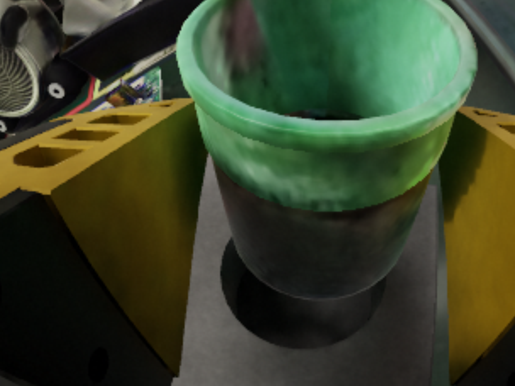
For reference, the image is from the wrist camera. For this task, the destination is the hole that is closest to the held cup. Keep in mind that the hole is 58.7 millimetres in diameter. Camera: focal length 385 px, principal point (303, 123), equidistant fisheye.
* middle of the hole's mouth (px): (303, 268)
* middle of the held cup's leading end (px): (319, 217)
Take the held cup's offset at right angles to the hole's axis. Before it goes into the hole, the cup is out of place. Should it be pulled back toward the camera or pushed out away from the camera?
Pulled back
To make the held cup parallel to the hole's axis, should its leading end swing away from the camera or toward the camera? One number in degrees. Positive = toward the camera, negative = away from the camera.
0
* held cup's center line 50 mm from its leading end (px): (325, 104)
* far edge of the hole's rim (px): (306, 198)
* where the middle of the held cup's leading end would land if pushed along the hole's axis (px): (318, 243)
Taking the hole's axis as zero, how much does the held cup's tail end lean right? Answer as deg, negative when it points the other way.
0
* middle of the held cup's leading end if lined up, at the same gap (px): (303, 245)
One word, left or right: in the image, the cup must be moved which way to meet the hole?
left
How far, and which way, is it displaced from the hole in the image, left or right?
4.9 mm right
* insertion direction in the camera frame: [0.00, 0.69, 0.72]
